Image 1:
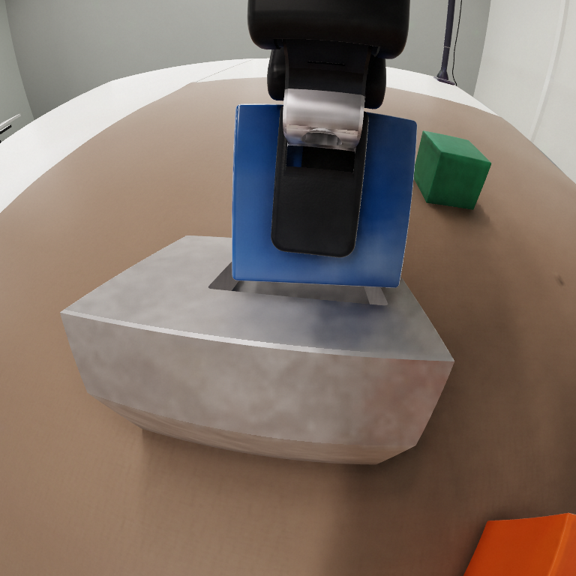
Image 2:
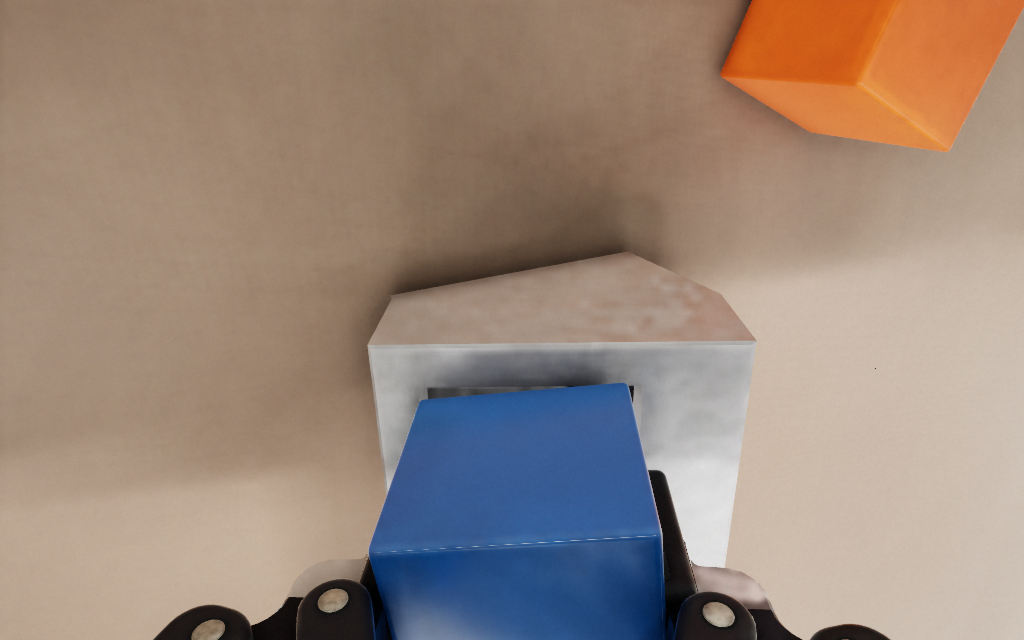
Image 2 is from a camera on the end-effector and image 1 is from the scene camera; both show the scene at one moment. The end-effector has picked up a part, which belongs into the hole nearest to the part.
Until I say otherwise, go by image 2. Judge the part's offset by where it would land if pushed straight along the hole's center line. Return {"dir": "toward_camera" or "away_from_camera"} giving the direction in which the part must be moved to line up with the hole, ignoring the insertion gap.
{"dir": "away_from_camera"}
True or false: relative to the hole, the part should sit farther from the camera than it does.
True
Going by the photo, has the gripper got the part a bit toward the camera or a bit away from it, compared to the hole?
A bit toward the camera, 3.3 mm.
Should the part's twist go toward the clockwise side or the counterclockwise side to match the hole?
clockwise
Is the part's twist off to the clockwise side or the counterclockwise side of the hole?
counterclockwise
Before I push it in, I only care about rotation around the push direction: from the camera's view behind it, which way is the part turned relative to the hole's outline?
Counterclockwise
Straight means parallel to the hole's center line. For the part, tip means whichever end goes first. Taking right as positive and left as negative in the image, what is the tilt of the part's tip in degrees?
2°
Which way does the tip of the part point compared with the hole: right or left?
Right
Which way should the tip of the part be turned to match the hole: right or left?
Left
